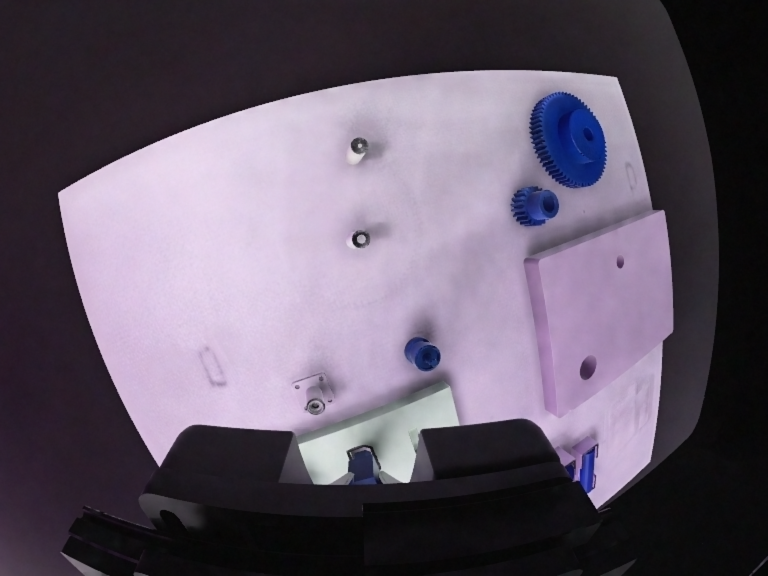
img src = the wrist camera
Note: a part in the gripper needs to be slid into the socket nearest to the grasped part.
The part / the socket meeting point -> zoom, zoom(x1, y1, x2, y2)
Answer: zoom(310, 410, 410, 510)
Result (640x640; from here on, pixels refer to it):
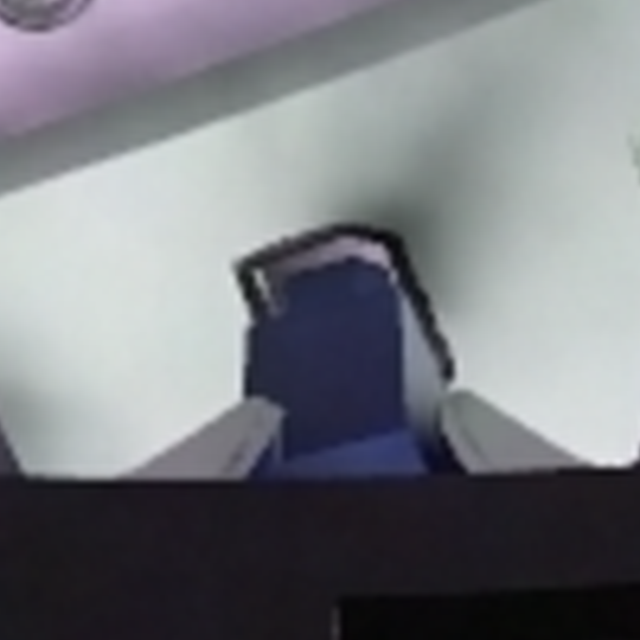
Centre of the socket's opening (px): (351, 336)
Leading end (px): (367, 339)
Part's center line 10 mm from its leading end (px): (369, 415)
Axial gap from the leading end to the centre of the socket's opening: 5 mm
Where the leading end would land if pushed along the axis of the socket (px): (354, 305)

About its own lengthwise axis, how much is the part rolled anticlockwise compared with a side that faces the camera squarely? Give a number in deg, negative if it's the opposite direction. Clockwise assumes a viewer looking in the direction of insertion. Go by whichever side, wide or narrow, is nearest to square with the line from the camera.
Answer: 18.0

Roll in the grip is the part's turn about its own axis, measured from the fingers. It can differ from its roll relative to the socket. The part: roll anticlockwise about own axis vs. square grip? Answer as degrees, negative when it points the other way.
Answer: 17.3

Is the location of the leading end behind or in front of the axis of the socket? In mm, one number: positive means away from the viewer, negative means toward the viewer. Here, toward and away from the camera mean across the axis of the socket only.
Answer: -3

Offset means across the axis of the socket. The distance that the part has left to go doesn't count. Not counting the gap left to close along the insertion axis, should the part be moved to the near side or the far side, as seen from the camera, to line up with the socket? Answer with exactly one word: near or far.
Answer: far

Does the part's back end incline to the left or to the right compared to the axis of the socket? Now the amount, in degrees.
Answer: Left, 11.2 deg

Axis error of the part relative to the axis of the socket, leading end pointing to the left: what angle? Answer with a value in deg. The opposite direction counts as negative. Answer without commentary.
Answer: -11.2
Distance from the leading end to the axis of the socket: 3 mm
